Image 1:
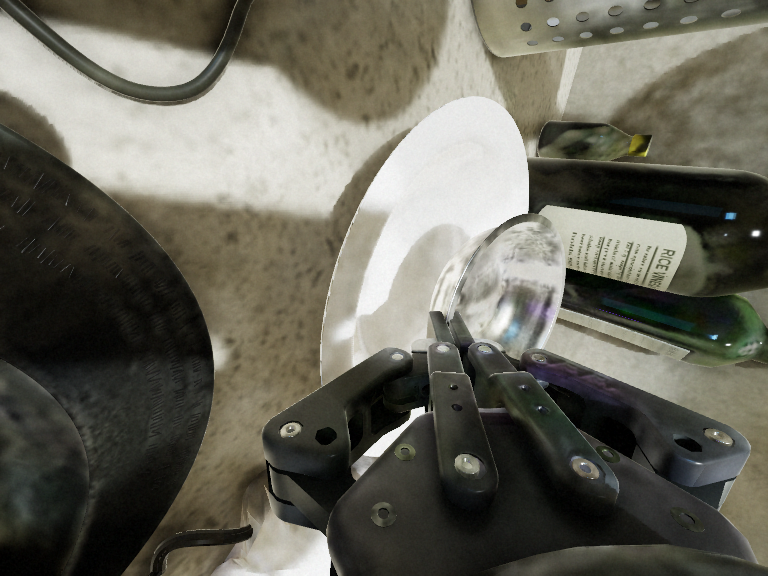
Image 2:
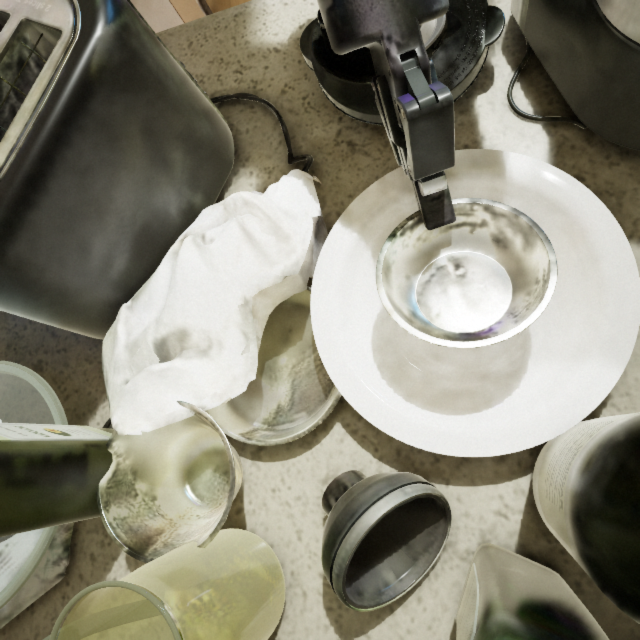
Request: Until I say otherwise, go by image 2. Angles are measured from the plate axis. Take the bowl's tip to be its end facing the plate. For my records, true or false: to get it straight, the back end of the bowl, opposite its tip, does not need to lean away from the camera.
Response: True
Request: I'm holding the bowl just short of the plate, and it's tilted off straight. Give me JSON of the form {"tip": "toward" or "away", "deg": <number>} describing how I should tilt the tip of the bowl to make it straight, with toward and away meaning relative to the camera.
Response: {"tip": "away", "deg": 14}
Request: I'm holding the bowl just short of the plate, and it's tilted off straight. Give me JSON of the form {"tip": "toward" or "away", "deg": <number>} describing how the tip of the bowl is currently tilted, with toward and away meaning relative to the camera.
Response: {"tip": "toward", "deg": 14}
